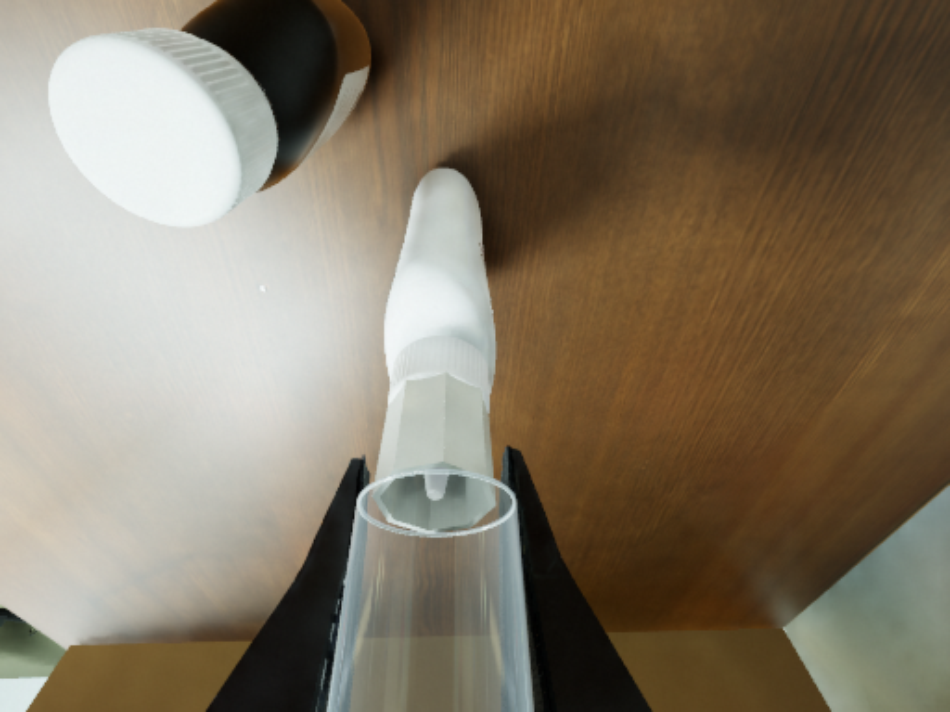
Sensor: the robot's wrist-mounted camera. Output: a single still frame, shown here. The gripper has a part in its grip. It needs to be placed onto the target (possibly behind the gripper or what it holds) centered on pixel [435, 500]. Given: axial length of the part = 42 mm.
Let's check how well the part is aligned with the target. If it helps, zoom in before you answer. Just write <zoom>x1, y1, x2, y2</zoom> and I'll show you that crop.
<zoom>230, 322, 620, 712</zoom>
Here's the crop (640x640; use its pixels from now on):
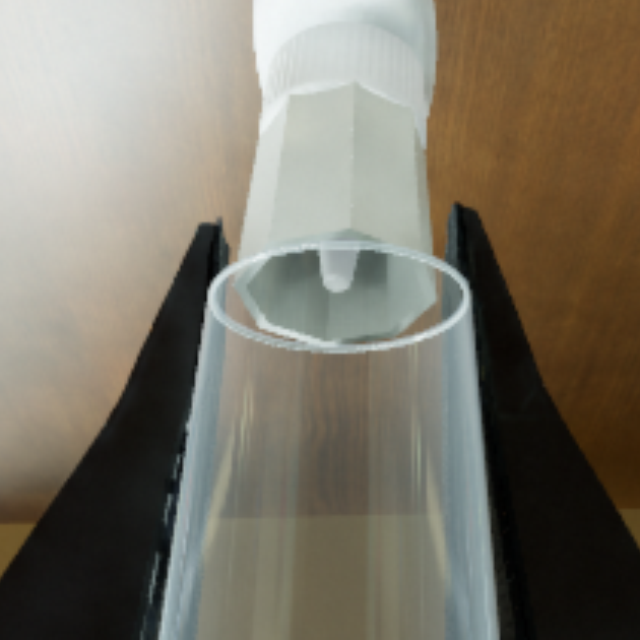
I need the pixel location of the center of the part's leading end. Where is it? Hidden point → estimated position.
[341, 300]
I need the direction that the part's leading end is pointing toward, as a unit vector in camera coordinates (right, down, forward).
[-0.03, -0.75, 0.66]
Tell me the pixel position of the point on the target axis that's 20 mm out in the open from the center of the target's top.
[329, 461]
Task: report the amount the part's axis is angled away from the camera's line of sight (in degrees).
67
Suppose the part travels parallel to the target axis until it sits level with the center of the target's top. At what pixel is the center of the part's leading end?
[342, 275]
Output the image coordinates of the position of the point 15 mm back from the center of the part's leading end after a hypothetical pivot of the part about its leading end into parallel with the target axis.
[336, 429]
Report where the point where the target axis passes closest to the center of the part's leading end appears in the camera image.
[335, 317]
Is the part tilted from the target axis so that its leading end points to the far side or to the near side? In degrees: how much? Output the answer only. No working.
10 degrees to the near side
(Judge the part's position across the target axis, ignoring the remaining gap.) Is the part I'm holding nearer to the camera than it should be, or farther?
It's nearer than it should be.
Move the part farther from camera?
Yes
